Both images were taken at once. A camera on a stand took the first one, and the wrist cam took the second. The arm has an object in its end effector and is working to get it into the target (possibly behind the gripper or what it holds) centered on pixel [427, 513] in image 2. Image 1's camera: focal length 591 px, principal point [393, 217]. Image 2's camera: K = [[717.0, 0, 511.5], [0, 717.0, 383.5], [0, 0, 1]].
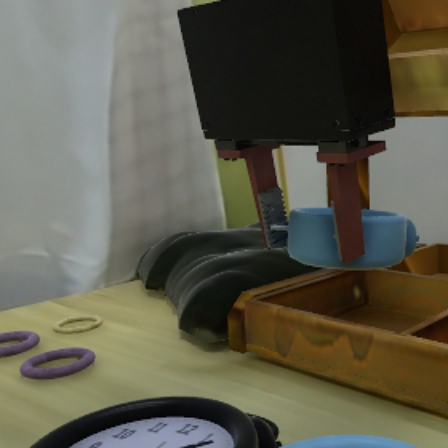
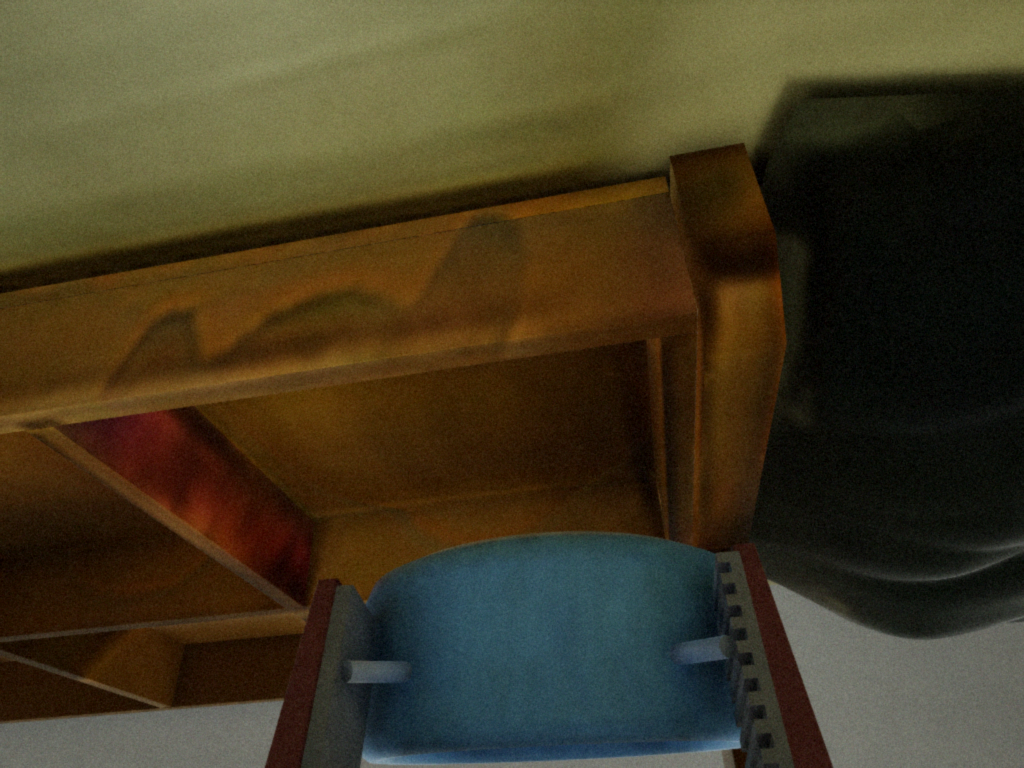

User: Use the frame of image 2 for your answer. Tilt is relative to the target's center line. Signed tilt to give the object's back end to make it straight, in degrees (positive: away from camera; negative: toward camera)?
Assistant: -5.6°
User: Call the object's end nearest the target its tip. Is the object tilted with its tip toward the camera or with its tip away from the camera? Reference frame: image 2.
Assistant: It's tilted 5.6° with its tip toward the camera.
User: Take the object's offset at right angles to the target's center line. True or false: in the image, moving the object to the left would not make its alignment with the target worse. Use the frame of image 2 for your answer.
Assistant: True
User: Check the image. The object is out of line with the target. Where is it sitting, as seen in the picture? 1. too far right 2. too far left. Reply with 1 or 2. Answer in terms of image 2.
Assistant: 1
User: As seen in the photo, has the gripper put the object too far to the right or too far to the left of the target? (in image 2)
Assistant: It has put it too far to the right.
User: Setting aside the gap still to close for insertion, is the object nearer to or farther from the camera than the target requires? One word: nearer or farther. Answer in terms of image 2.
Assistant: nearer
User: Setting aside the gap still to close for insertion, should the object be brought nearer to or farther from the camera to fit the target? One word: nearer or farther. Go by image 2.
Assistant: farther
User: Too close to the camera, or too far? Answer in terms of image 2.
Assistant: Too close.
